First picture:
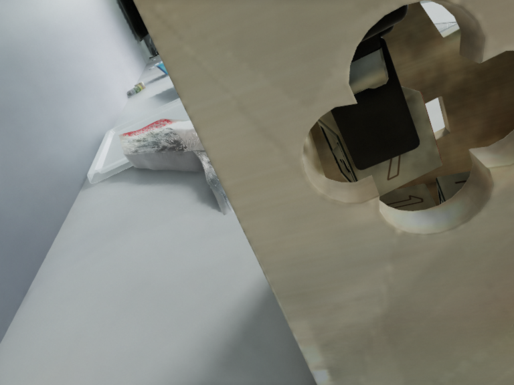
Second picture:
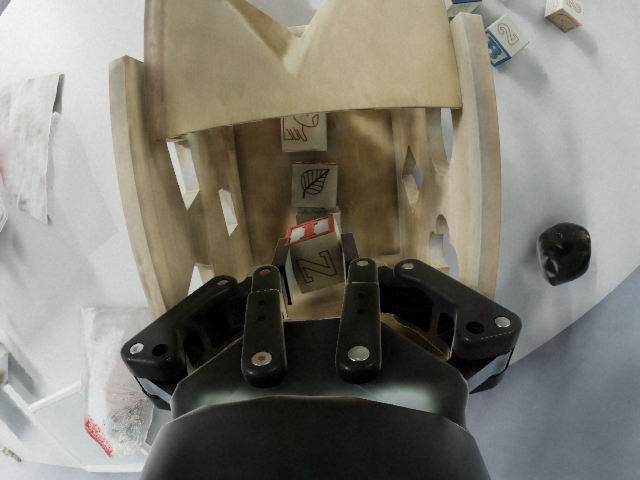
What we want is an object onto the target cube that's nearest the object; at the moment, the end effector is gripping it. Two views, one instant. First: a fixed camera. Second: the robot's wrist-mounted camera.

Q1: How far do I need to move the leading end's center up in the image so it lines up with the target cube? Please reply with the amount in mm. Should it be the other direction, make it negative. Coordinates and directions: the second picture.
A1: 0.3

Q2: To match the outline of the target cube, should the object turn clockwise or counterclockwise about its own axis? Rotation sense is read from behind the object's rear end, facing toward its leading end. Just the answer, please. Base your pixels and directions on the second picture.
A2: clockwise

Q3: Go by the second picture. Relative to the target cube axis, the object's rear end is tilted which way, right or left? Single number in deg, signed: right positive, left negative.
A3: 1

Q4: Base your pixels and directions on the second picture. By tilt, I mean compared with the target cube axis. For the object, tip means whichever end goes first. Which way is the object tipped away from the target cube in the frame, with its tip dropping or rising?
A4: rising
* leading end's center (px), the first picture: (387, 171)
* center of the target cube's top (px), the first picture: (396, 207)
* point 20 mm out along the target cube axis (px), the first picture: (387, 168)
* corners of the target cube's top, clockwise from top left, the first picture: (357, 197), (425, 181), (445, 221), (364, 237)
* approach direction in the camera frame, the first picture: [0.36, 0.82, 0.44]
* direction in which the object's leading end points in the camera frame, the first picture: [0.47, 0.78, 0.41]
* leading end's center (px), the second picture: (318, 242)
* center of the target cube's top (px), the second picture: (319, 235)
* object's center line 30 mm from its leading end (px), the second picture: (317, 264)
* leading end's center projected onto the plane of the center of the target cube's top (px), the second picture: (319, 235)
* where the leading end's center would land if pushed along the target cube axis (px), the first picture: (395, 207)

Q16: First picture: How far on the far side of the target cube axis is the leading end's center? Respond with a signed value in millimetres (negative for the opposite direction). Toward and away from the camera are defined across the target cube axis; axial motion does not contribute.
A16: 0.2
